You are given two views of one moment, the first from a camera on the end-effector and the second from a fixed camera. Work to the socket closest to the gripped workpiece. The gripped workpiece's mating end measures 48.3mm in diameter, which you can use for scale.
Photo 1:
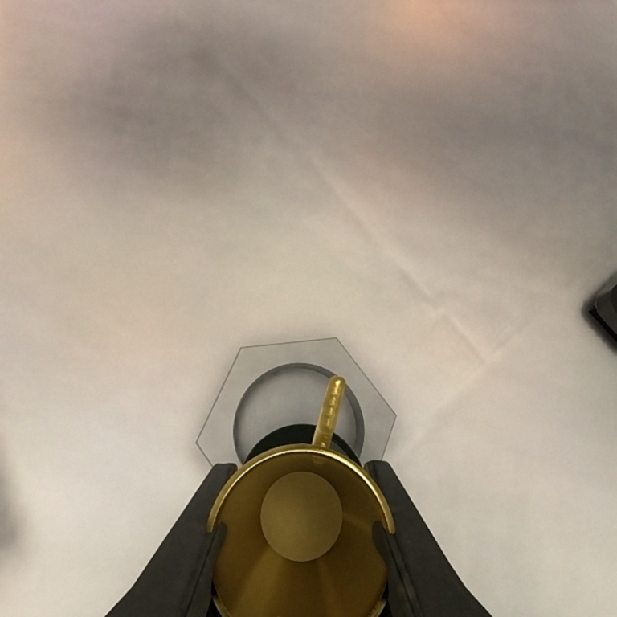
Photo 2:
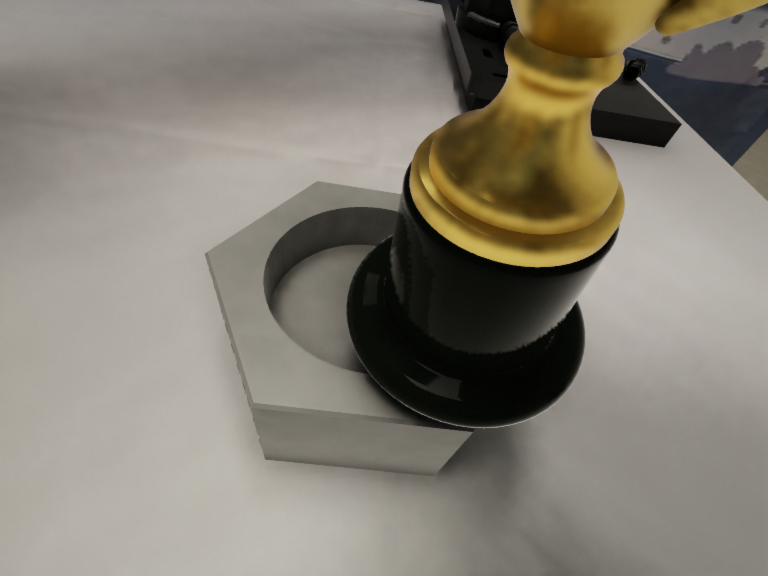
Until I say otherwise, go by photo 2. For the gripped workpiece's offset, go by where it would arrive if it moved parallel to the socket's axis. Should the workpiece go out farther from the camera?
Yes
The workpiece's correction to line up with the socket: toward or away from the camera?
Away
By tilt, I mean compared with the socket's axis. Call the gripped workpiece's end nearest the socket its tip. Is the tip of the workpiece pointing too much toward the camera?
No
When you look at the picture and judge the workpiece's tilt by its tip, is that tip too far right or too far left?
The tip is too far right.
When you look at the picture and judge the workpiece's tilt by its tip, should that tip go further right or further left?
The tip should go further left.
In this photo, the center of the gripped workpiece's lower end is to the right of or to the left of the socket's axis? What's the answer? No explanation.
right
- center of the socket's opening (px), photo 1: (300, 428)
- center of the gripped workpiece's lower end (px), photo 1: (302, 491)
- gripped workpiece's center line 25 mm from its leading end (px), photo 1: (302, 498)
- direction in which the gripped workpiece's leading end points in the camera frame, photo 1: [-0.01, 0.30, 0.95]
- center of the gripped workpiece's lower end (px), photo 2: (463, 309)
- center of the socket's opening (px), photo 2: (377, 275)
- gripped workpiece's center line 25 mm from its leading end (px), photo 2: (497, 221)
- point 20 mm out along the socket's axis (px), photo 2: (390, 210)
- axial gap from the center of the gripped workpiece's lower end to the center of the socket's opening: 0.0082 m
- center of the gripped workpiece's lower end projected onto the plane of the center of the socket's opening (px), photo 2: (452, 331)
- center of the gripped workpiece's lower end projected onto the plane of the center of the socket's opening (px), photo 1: (299, 488)
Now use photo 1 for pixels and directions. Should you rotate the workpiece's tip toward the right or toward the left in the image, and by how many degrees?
Toward the left, 7°
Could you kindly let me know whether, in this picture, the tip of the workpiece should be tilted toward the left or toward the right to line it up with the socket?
The tip should be tilted toward the left.
